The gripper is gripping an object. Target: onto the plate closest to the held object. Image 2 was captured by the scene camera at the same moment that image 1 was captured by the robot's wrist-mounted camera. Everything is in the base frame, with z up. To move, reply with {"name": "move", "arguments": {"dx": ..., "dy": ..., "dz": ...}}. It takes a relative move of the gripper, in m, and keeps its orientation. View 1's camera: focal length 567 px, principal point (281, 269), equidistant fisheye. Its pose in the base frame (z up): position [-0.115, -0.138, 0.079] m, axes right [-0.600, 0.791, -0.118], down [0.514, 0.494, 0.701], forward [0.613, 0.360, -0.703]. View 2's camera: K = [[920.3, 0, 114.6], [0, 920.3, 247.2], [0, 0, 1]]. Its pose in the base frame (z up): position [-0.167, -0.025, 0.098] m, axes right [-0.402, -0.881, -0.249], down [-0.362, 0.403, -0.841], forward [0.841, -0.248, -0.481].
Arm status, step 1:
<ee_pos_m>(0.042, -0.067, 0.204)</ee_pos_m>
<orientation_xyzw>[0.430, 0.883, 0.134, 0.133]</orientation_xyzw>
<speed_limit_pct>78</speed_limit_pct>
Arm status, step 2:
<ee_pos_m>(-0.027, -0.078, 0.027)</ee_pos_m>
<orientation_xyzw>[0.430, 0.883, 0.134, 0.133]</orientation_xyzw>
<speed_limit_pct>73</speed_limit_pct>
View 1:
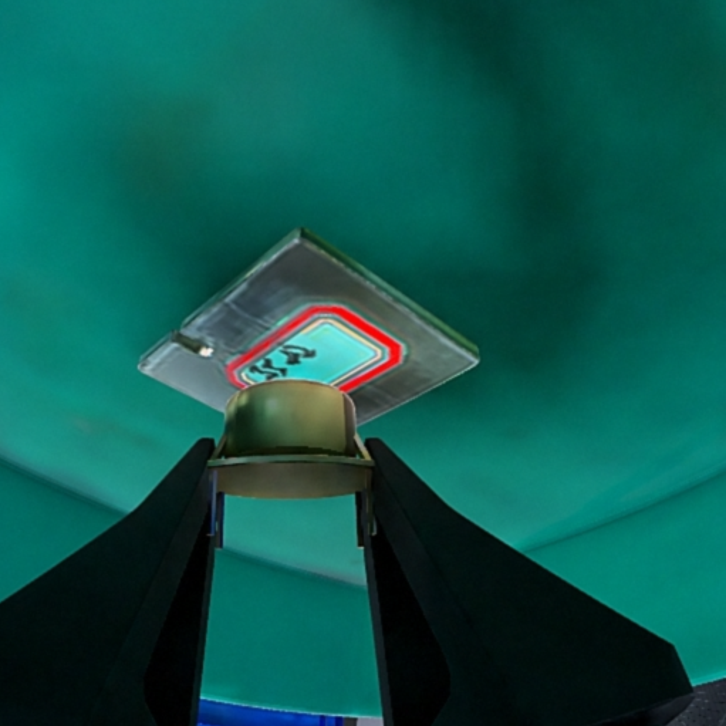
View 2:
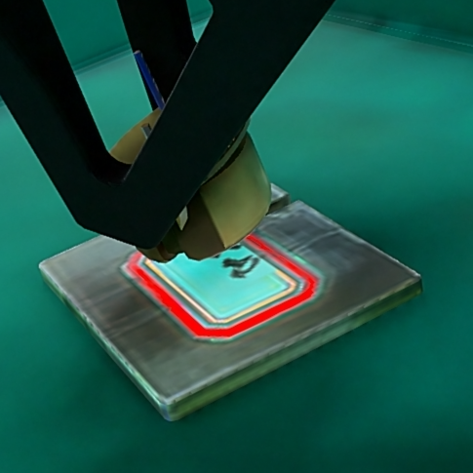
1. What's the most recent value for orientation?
[0.430, 0.883, 0.134, 0.133]
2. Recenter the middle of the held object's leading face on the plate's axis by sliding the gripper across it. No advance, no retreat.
{"name": "move", "arguments": {"dx": -0.001, "dy": 0.001, "dz": 0.000}}
